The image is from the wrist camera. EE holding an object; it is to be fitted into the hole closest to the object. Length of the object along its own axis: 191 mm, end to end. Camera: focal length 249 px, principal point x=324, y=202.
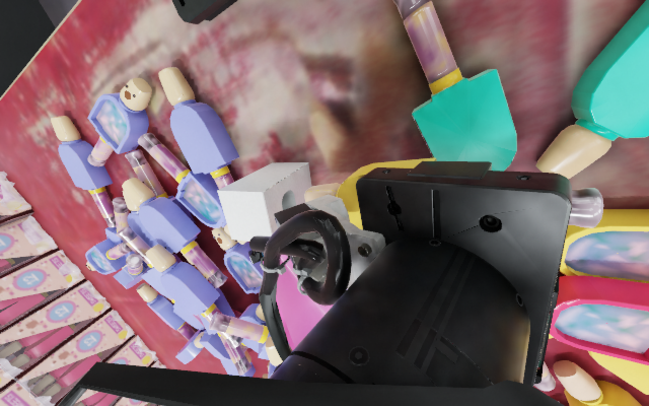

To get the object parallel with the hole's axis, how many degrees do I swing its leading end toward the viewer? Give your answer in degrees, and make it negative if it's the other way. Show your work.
If it were straight, the object would be seen about 65° from end-on
It's seen about 53° from end-on
Its back end leans 65 - 53 = 12° toward the viewer, so its leading end points away from the viewer
Answer: 12
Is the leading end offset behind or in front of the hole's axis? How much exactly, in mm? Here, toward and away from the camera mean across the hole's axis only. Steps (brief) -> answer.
Leading end at x=309, y=197, hole at x=289, y=205
Gap along the axis ≈ 17.7 mm
Pushed straight in, it lands at x=293, y=197
Its miss has a component of 3.5 px away from the viewer
Scale that way ≈ 0.51 px/mm
Offset = 3.5 / 0.51 = 6.9 mm
Answer: behind, 6.9 mm
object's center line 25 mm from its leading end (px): x=331, y=198
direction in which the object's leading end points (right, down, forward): [-0.83, -0.04, 0.56]
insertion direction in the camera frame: [-0.93, -0.05, 0.37]
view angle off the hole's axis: 60°
